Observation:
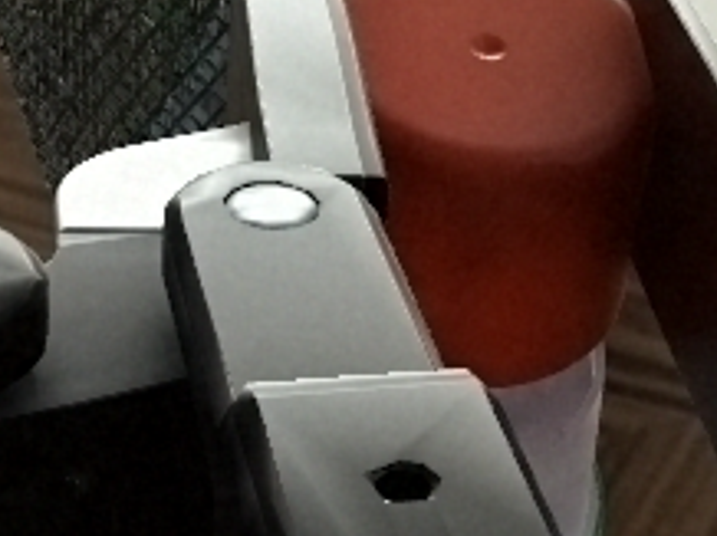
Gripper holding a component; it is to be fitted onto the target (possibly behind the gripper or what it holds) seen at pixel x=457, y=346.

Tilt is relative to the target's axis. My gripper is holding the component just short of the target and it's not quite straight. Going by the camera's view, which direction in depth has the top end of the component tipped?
Away from the camera
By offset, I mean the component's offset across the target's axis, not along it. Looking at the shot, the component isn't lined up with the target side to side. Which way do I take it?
Right
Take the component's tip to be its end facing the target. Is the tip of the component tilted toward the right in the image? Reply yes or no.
no
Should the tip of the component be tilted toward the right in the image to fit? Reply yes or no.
yes
